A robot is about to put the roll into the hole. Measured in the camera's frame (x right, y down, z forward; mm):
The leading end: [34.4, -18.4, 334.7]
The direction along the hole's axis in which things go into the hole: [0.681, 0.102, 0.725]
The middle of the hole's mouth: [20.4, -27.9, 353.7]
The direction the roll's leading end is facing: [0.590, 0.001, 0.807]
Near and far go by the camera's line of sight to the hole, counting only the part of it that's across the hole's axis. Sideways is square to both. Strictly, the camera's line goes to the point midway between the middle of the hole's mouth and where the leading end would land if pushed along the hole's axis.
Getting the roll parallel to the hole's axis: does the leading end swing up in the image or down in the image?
down
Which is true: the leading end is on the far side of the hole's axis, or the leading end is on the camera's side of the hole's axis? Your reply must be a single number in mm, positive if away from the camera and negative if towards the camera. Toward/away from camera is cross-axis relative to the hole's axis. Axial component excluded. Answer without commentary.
-25
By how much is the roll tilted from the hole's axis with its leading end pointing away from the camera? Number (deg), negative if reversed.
8
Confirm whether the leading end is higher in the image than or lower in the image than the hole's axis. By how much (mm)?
4 mm lower
